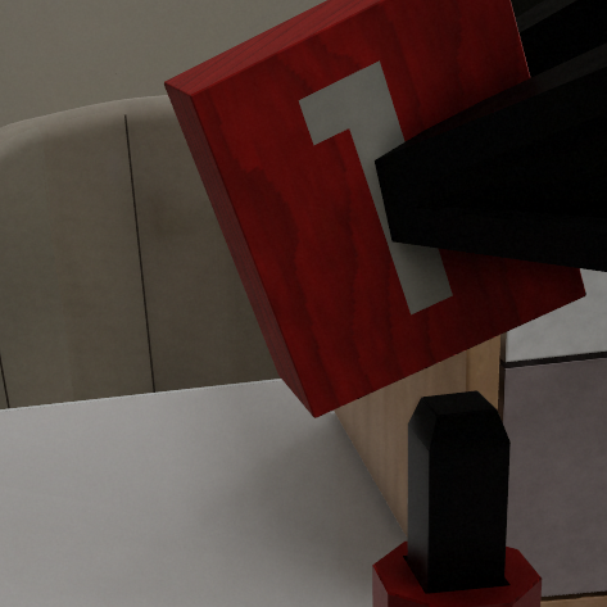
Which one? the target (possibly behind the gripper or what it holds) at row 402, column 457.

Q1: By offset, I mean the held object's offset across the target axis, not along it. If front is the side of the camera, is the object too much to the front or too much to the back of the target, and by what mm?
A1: Too much to the front, 5.2 mm.

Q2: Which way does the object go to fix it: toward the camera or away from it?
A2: Away from the camera, 5.2 mm.

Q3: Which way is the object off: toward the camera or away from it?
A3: Toward the camera, 5.2 mm.

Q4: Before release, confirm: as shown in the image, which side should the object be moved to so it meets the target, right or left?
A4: Right

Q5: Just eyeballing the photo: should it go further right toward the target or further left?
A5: It should go further right.

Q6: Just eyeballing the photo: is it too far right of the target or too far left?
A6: It's too far left.

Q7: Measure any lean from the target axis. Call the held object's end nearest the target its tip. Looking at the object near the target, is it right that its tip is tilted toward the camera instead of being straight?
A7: No

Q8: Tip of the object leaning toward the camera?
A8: No

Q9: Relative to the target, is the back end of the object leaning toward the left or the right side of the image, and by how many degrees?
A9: Toward the left side, 16 degrees

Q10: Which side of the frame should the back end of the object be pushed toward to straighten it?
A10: Right

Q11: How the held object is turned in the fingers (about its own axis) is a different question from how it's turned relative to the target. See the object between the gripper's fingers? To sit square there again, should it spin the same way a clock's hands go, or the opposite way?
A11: It should spin the same way as a clock's hands, by 15°.

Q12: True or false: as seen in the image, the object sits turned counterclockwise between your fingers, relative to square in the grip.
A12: True

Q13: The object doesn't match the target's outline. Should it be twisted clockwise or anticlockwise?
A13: clockwise

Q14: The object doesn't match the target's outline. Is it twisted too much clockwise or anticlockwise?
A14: anticlockwise
